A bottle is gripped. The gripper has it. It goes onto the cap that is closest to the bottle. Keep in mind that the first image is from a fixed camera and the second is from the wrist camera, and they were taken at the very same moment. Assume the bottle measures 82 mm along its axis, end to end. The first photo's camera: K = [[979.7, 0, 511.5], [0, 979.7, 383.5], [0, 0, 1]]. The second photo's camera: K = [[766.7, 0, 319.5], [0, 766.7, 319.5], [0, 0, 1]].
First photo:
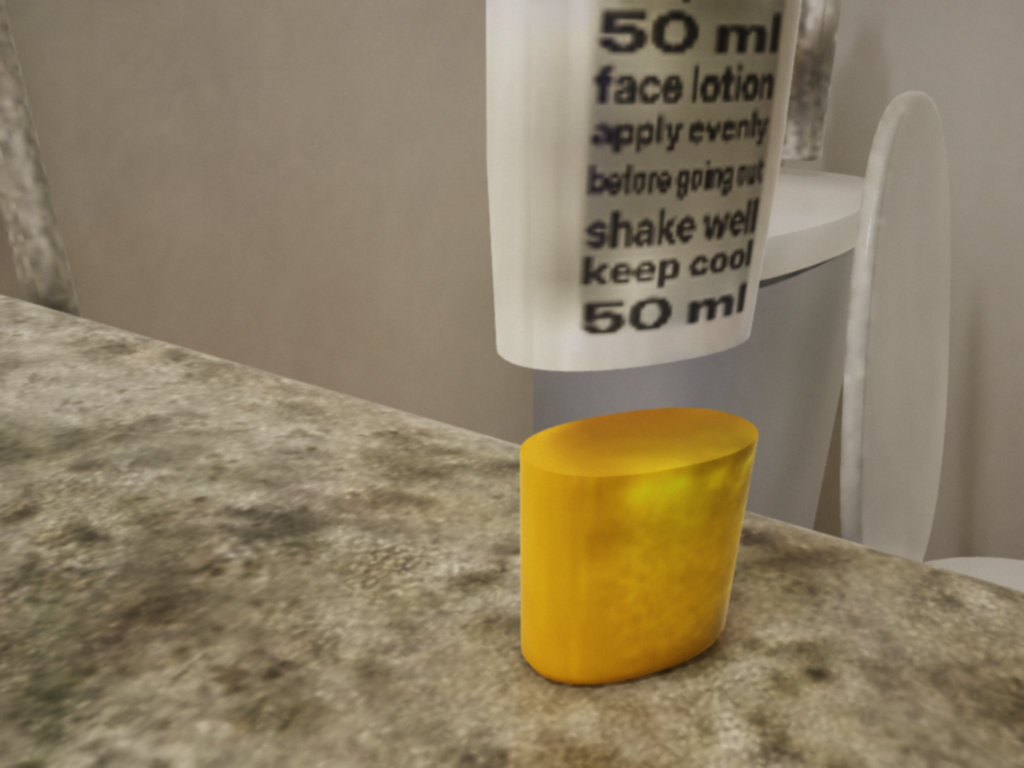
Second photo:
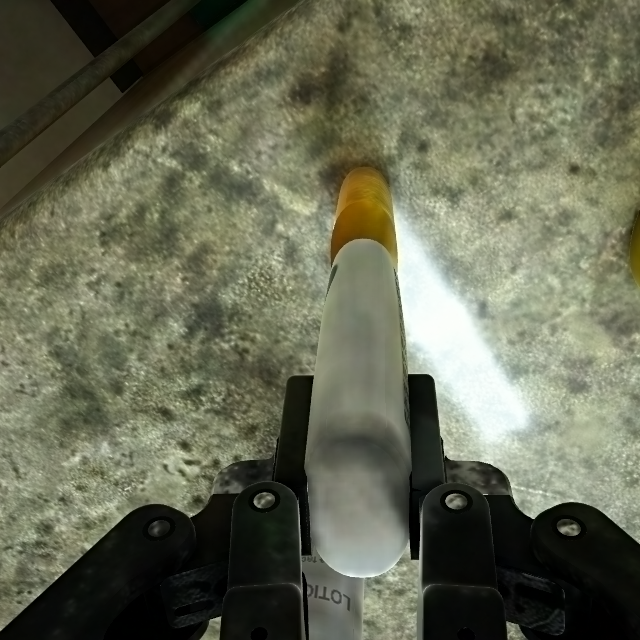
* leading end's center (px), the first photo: [627, 339]
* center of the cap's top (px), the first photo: [642, 439]
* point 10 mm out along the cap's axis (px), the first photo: [648, 375]
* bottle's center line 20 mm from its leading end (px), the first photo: [636, 196]
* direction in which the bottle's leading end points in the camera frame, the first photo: [-0.02, 0.93, 0.36]
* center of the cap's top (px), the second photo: [364, 261]
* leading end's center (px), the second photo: [364, 299]
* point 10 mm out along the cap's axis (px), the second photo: [363, 277]
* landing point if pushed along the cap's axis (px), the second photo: [365, 274]
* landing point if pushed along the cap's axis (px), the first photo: [619, 444]
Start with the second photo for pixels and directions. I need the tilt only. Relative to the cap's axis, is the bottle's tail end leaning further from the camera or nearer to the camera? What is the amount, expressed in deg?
1° further
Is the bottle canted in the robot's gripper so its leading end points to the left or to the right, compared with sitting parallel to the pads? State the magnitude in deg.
1° right
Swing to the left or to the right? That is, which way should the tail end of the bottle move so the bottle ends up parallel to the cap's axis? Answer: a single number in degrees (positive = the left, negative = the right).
0
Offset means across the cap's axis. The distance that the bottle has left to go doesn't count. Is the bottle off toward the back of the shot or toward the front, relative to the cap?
Toward the back
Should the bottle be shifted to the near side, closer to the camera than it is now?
Yes
